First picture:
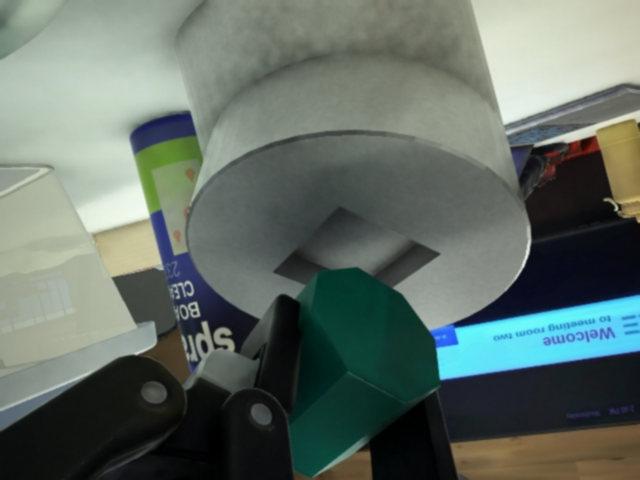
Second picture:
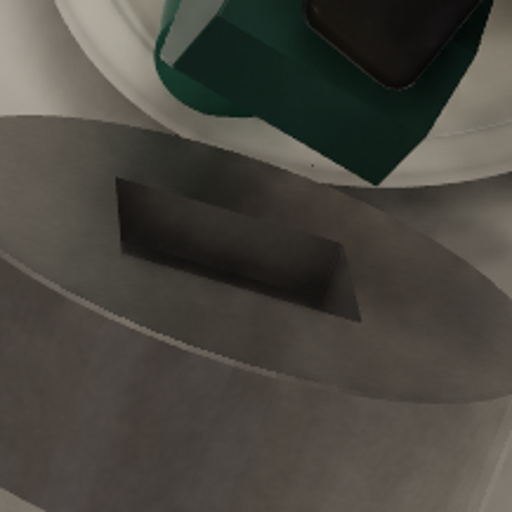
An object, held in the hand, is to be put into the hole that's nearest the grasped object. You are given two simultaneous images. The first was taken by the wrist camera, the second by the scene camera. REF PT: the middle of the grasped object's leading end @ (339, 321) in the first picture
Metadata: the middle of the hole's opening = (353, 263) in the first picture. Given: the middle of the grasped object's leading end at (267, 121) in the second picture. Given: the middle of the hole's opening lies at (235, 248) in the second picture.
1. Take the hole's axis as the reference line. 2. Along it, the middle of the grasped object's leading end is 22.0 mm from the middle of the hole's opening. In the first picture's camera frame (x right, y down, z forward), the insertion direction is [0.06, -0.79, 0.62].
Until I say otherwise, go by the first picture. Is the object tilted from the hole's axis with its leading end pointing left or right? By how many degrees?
Right, 3 degrees

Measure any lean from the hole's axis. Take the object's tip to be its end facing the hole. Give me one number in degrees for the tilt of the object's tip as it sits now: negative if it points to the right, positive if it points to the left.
-3°

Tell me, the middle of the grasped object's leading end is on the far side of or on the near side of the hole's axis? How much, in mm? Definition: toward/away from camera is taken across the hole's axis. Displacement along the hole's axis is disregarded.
Near side, 0.3 mm

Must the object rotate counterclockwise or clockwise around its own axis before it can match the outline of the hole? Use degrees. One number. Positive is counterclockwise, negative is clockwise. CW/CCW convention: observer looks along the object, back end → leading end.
0

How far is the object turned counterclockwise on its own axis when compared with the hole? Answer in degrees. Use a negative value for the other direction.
0

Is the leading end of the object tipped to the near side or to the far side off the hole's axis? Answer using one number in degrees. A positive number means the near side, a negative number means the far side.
-18

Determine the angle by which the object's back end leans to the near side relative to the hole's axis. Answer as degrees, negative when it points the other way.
+18
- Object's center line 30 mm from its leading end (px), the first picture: (330, 403)
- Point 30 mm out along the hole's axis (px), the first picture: (351, 347)
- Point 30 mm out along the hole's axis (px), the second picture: (293, 87)
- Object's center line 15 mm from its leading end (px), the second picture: (313, 44)
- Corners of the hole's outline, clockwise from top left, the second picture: (115, 176), (342, 243), (362, 323), (121, 253)
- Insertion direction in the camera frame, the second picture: [-0.29, 0.88, 0.38]
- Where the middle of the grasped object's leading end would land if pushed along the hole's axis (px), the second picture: (225, 239)
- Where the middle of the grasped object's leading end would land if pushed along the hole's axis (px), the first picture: (342, 262)
